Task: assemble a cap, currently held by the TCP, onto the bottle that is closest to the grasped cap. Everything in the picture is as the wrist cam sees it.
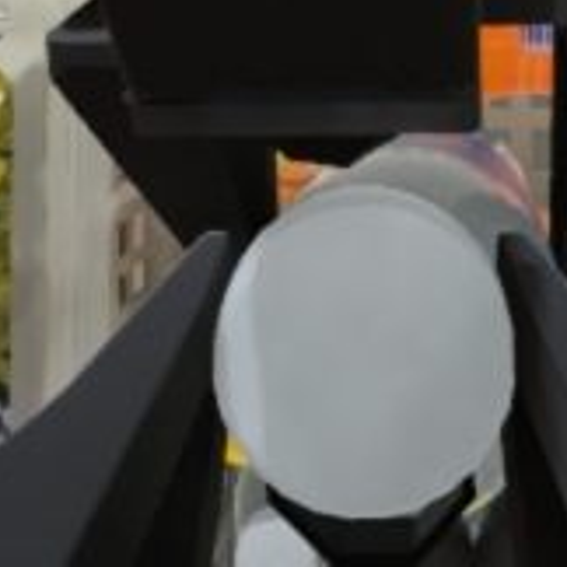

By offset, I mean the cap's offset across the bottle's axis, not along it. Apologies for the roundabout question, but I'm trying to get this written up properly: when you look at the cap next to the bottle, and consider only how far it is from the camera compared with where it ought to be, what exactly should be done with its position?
Move it farther from the camera
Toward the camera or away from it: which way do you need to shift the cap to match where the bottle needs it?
Away
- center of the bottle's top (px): [367, 455]
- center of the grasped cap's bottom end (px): [365, 323]
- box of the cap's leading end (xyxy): [228, 184, 502, 467]
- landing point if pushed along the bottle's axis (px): [368, 313]
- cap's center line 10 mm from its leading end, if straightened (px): [354, 354]
